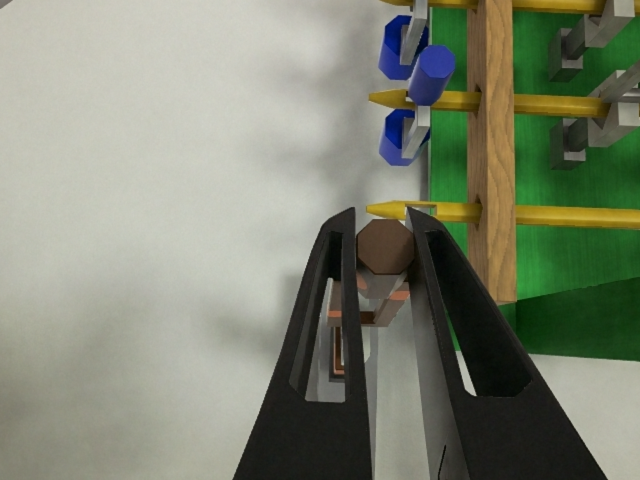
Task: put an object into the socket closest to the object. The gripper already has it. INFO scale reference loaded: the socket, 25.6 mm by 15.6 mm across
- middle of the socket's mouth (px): [347, 353]
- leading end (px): [345, 350]
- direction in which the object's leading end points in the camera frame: [-0.02, 0.34, 0.94]
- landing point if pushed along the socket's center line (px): [343, 349]
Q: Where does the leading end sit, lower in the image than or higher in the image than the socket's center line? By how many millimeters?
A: 1.6 mm higher
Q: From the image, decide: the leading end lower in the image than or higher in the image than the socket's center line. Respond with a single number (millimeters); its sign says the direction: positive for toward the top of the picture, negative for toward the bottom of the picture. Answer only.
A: 1.6
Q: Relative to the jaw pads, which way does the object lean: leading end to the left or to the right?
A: left
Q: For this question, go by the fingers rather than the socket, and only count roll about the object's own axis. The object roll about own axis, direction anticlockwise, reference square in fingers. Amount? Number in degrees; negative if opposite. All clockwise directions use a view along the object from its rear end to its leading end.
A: 1
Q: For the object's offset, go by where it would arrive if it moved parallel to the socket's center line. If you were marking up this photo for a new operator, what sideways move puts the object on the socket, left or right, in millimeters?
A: Right, 1.5 mm
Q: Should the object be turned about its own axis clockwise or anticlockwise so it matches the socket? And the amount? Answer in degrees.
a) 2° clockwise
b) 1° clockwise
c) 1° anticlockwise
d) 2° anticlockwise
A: a
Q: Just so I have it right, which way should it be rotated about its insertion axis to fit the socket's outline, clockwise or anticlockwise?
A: Clockwise
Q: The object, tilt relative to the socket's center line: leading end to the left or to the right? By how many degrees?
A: 1° left
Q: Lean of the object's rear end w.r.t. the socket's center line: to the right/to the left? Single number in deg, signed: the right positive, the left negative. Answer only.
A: 1
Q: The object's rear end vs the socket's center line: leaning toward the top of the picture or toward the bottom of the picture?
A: up
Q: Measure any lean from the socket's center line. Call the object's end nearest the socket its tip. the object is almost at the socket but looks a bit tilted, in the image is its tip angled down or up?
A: its tip is angled down.
